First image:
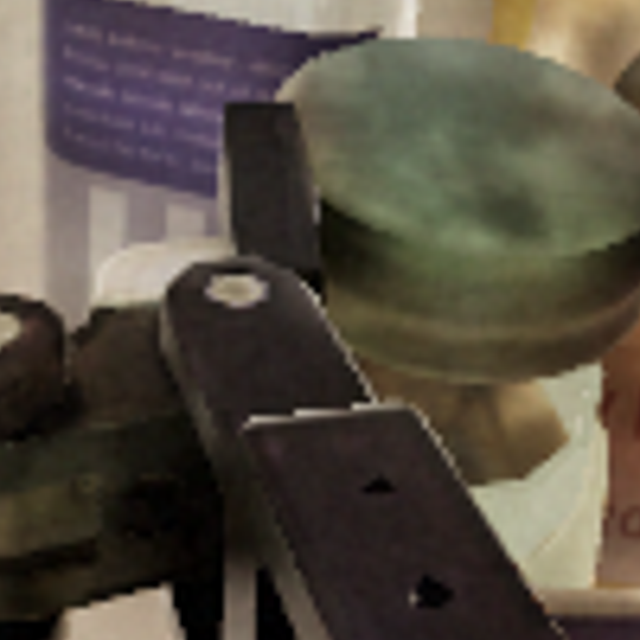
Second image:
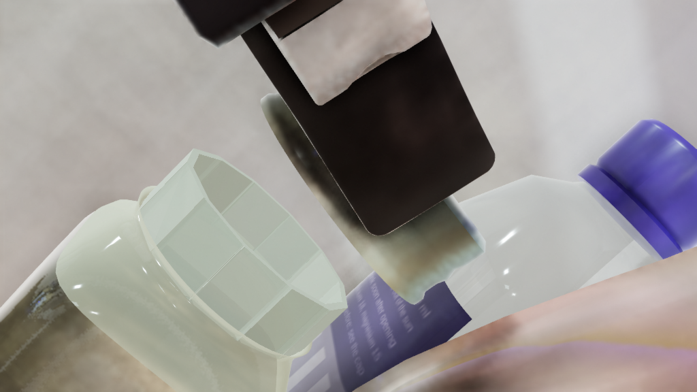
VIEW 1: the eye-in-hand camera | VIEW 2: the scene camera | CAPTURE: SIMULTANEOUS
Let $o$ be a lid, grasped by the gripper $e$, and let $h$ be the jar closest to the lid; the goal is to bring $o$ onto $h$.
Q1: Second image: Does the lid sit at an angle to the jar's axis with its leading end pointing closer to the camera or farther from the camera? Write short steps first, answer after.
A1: Leading end at (339,200)
10 mm back along its center line: (385,167)
If it were straight, that would be at (380,161)
The difference has a component of 0.2 px farther from the camera
At about 0.55 px/mm, that's 0.2 / 0.55 = 0.4 mm
Its back end leans asin(0.4 / 10) = 2° that way, so its leading end points closer to the camera
Final answer: Closer

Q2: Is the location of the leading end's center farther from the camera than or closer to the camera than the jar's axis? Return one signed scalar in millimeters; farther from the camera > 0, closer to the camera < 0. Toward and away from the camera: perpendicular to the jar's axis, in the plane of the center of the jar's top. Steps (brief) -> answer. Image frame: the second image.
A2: The second image: leading end at (339,200), jar at (270,227)
The first image: leading end at (446,250), jar at (428,360)
Let g be the gap along the axis, d the offset away from the second image's camera, and s the offset downward in the second image
s ≈ 5.1 mm
In the second image it looks 12.0 mm out along the axis: 0.97 g + 0.25 d = 12.0
In the first image it looks 0.1 mm across the axis (right is positive): -0.95 d + 0.32 s = 0.1
Solving: g = 12.0 mm, d = 1.6 mm
Final answer: 1.6

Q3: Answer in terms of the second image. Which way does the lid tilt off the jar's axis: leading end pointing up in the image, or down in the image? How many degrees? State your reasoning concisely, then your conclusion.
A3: Leading end at (339,200)
10 mm back along its center line: (385,167)
If it were straight, that would be at (380,161)
The difference has a component of 7.4 px down in the image
At about 5.69 px/mm, that's 7.4 / 5.69 = 1.3 mm
Its back end leans asin(1.3 / 10) = 7° that way, so its leading end points up in the image
Final answer: Up, 7 degrees

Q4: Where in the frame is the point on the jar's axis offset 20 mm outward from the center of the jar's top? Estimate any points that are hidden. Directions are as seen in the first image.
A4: (449,229)

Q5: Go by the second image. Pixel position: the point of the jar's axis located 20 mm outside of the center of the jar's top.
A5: (350,149)

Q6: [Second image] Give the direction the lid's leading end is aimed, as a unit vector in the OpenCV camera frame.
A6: [-0.80, 0.59, 0.12]

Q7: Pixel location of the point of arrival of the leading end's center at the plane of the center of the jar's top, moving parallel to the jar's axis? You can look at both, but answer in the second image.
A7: (292,246)

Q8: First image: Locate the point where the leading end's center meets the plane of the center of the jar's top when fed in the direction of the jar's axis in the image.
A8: (435,326)
